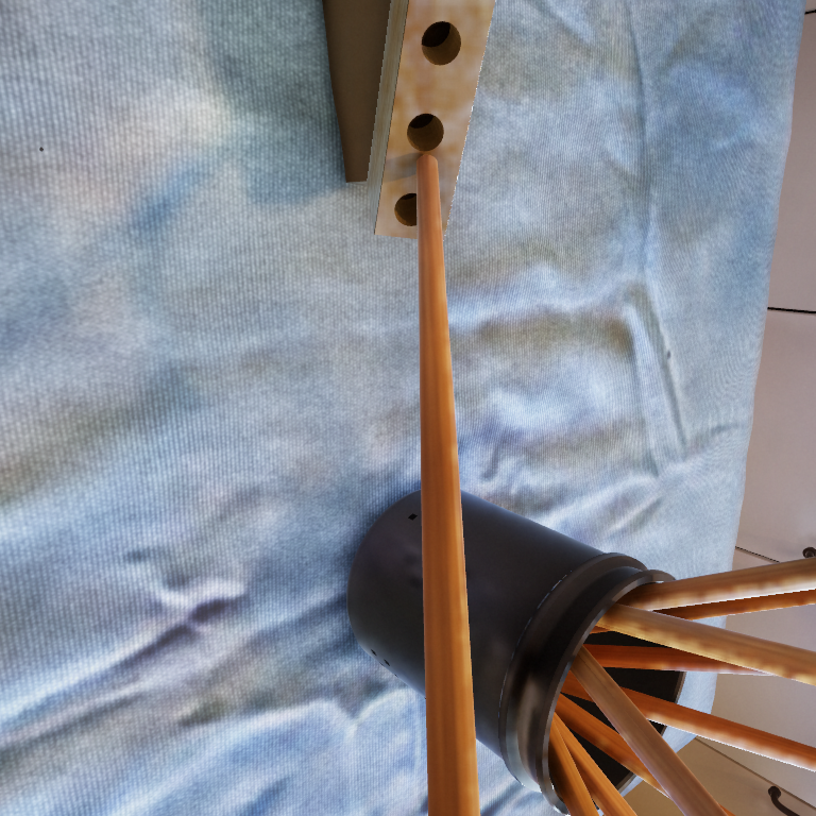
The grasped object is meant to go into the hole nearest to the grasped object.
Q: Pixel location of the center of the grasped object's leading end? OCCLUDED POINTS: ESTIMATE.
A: [426, 161]

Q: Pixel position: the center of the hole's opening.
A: [425, 132]

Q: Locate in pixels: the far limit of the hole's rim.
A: [431, 150]

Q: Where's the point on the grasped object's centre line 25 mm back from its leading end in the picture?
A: [429, 223]

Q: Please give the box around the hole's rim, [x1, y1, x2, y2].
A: [406, 113, 443, 151]

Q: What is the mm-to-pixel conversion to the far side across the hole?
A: 3.9

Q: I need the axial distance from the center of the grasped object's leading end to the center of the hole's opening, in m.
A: 0.001 m

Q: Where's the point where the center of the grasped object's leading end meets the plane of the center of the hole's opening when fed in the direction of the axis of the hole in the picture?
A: [426, 160]

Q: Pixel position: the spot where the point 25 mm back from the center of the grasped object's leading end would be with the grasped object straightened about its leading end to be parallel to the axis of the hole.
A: [438, 199]

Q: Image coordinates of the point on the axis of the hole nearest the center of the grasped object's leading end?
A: [425, 133]

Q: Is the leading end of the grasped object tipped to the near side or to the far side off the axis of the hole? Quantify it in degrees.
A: Near side, 13 degrees

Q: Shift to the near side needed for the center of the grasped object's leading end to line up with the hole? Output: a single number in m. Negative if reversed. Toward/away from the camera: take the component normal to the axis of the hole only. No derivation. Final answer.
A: 0.007

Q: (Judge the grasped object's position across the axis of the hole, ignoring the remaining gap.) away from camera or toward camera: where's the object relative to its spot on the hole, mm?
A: away from camera, 7 mm

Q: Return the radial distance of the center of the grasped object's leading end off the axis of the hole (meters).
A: 0.007 m
